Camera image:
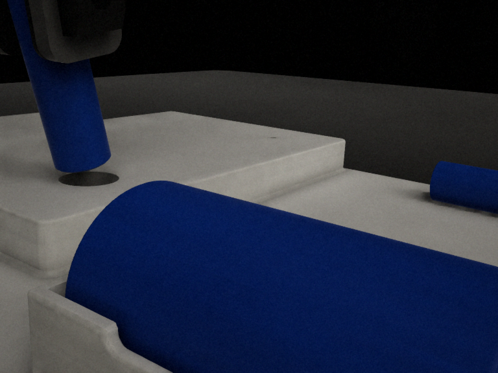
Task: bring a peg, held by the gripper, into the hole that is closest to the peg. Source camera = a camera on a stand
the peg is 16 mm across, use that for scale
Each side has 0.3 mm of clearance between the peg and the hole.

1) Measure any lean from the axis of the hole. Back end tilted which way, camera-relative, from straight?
Toward the camera.
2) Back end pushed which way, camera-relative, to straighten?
Away from the camera.
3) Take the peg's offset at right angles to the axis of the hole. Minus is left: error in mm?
-1.4 mm
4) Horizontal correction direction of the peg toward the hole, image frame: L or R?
R
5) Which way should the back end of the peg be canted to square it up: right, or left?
It should be canted right.
